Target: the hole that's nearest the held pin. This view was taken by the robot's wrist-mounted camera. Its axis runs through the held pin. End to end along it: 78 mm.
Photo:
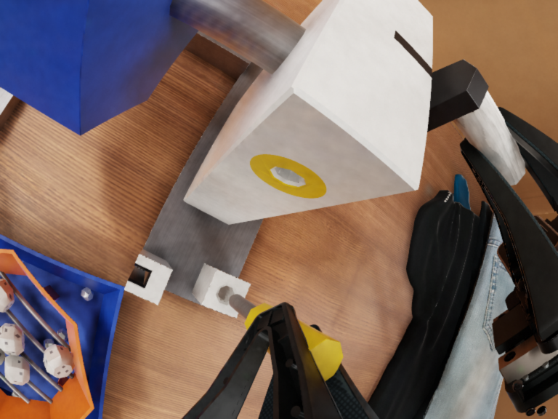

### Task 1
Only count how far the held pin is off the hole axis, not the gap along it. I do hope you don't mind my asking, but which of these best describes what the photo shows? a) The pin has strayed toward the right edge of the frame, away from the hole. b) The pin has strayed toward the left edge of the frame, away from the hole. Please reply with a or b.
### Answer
b
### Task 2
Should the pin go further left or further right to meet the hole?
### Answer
right
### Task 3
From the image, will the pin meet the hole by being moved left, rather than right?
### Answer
No
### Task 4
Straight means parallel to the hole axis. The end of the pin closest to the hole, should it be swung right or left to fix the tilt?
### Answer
It should be swung right.
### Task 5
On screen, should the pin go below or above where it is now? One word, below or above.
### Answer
below
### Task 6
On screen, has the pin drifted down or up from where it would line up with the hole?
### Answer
Up
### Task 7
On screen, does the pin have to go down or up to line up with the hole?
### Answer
Down
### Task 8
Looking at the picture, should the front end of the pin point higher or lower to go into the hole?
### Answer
lower
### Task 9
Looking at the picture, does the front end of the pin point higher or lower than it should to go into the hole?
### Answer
higher
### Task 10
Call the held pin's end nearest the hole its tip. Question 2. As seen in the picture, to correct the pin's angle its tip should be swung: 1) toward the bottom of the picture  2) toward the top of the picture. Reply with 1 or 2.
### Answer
1
